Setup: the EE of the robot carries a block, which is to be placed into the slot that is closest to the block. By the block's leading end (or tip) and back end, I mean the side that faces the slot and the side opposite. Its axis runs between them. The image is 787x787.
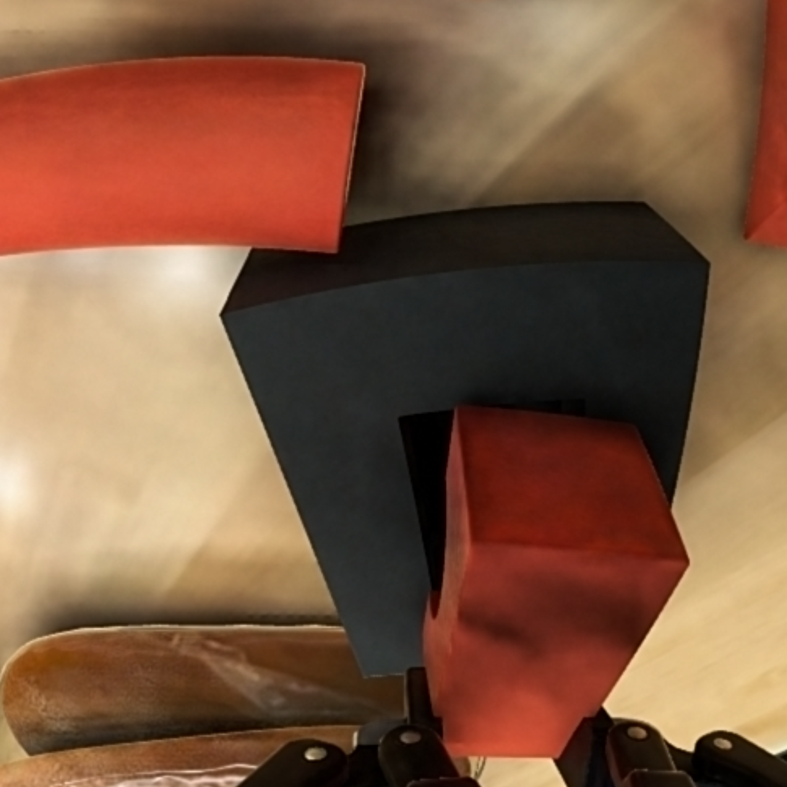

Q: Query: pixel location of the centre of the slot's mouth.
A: (500, 536)
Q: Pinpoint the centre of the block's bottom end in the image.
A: (514, 542)
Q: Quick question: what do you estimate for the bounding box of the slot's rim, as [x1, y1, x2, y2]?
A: [397, 398, 585, 633]
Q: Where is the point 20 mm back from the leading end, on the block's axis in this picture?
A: (524, 609)
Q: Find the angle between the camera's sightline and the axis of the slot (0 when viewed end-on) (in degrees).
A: 47
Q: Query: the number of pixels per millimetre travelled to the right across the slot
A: 4.2
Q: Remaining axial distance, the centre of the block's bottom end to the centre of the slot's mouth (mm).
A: 2.6 mm
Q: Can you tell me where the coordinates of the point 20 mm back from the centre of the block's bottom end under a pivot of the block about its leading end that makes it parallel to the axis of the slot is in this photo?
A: (525, 610)
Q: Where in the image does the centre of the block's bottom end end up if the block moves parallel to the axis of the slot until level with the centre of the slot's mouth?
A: (512, 534)
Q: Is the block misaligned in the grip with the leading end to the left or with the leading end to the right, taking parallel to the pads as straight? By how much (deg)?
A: 2° right
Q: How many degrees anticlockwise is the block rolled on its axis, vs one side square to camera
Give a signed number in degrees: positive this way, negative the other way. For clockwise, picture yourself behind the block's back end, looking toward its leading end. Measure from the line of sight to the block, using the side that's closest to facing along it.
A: -17
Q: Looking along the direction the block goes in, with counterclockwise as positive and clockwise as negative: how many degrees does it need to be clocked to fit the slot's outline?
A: 12°
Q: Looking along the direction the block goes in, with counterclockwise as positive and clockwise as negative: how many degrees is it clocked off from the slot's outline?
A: -12°
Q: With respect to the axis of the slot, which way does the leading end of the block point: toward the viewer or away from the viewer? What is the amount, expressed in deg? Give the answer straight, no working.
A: 1° away
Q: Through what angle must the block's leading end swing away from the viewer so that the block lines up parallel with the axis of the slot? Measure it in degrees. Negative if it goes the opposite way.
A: -1
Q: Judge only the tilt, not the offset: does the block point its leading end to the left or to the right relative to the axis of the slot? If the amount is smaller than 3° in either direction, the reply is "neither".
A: neither
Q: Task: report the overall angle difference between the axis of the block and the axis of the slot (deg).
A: 1
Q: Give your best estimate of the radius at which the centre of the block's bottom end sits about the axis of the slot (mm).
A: 2.8
